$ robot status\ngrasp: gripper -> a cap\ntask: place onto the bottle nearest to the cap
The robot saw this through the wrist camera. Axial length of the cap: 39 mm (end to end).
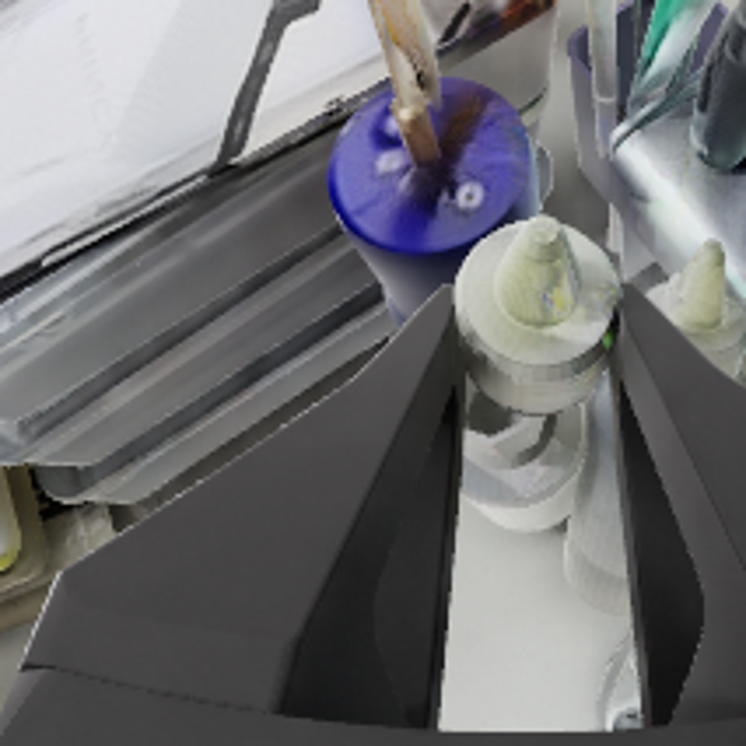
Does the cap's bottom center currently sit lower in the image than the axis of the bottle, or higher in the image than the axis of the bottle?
Higher

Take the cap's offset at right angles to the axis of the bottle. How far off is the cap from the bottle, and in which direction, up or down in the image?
1.8 mm up

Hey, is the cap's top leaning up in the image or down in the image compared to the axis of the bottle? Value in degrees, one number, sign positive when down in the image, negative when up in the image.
-3

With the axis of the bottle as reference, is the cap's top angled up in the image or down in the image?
Up

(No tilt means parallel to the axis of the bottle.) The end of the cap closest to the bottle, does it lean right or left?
It leans left.

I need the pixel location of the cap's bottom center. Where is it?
(534, 346)

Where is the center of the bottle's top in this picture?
(488, 396)

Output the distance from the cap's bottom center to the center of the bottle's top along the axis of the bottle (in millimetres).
25.3 mm

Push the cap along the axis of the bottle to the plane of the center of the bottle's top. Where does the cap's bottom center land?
(547, 385)
